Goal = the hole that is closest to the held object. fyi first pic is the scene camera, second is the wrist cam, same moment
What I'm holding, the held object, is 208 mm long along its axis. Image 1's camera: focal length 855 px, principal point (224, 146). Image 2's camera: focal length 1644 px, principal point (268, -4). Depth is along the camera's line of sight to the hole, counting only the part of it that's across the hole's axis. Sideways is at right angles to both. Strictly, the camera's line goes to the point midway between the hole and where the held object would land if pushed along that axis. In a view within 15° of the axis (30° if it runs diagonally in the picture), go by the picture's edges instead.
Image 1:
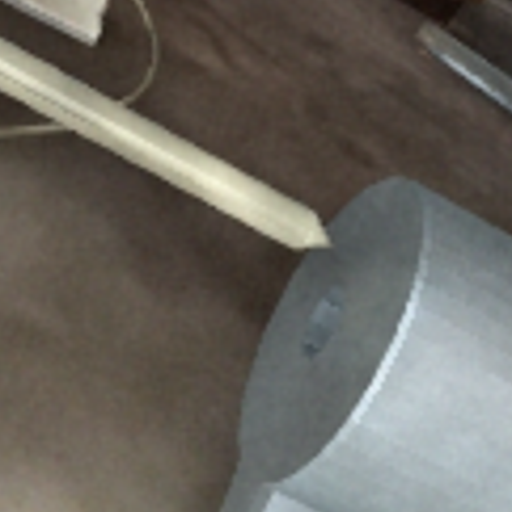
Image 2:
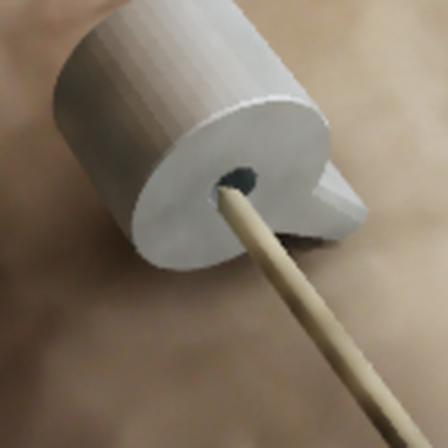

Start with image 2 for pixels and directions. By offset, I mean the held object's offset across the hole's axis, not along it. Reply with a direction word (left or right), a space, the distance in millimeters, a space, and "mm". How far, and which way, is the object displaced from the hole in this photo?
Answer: left 1.6 mm
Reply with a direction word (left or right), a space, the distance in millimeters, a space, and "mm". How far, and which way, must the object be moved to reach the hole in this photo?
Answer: right 1.6 mm
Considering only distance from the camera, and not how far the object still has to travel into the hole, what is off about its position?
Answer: It is too close to the camera
